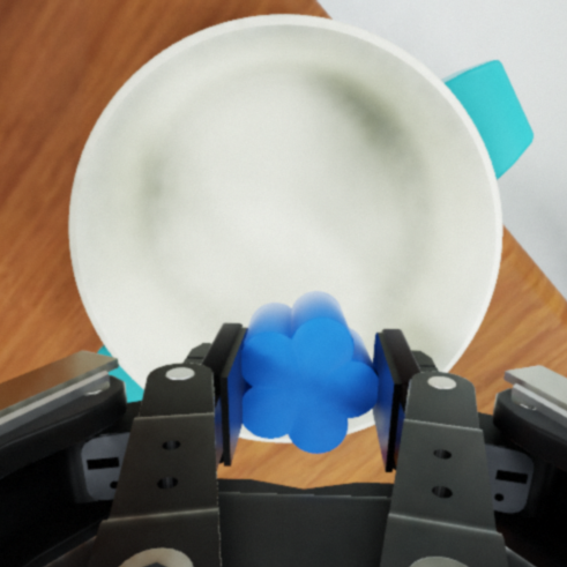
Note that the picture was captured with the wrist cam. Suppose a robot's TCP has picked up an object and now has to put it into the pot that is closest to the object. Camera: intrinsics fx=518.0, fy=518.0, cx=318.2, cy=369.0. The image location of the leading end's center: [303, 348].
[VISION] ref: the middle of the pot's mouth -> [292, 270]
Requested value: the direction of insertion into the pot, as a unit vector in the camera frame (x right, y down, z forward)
[-0.07, -0.48, 0.88]
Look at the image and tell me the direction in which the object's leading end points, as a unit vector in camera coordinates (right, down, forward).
[-0.04, -0.33, 0.94]
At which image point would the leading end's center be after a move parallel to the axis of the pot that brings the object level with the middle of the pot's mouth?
[302, 339]
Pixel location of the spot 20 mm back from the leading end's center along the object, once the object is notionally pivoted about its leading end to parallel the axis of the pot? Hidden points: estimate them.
[306, 379]
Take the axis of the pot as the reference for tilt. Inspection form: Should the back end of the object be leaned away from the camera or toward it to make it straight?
The back end should be leaned 9° away from the camera.
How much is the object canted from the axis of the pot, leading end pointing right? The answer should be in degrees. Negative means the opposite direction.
+1
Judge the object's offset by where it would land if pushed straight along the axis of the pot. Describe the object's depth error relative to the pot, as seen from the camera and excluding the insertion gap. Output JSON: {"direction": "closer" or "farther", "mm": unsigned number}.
{"direction": "farther", "mm": 24}
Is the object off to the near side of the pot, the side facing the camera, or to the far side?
far
